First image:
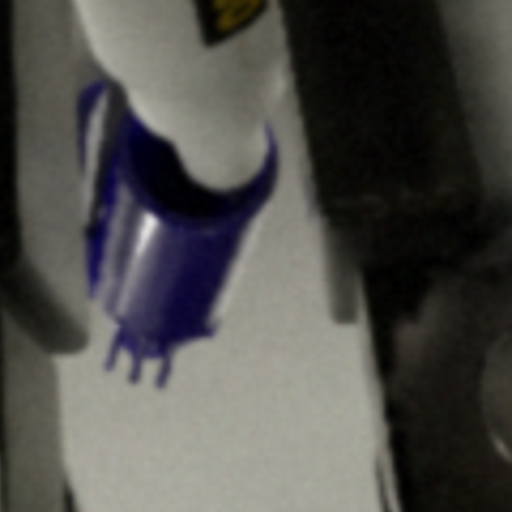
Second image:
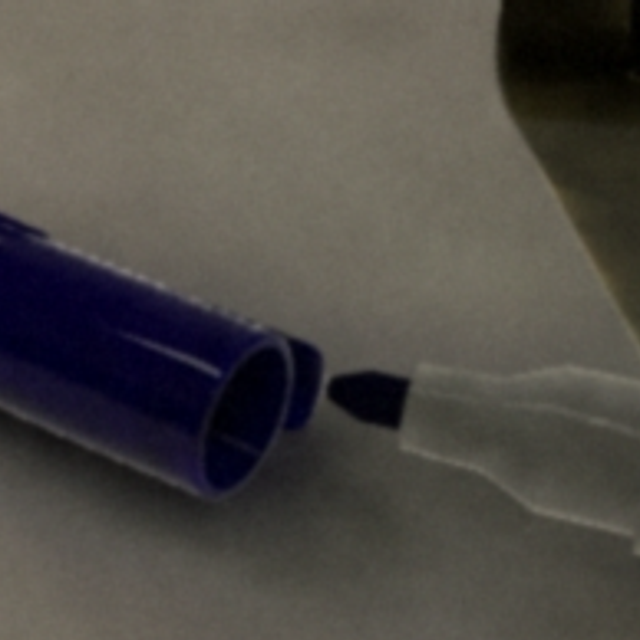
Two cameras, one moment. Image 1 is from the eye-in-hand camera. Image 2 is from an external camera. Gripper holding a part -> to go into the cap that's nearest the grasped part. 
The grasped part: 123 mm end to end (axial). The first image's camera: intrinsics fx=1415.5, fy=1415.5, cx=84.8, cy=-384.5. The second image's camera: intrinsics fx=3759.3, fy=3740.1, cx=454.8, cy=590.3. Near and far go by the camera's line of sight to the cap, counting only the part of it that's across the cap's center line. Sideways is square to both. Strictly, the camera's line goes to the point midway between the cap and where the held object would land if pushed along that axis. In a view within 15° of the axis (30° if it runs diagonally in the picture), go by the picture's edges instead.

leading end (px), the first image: [233, 189]
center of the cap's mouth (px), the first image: [198, 149]
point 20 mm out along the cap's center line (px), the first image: [233, 34]
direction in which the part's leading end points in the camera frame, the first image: [0.18, 0.73, 0.65]
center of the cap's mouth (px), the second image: [245, 418]
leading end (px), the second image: [325, 386]
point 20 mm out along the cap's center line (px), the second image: [445, 503]
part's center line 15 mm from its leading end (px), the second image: [498, 426]
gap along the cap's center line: 8 mm
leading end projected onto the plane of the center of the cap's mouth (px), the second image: [240, 351]
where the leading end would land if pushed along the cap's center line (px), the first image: [217, 233]

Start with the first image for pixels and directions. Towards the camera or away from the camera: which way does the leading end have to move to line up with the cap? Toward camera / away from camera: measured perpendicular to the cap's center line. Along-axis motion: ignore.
away

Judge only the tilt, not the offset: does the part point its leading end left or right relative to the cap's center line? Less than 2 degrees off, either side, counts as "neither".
right

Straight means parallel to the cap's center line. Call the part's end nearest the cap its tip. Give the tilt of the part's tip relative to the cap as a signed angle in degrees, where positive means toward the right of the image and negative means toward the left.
+15°

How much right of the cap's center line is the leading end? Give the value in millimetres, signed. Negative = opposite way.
4

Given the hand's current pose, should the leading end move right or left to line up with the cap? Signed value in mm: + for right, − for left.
-4
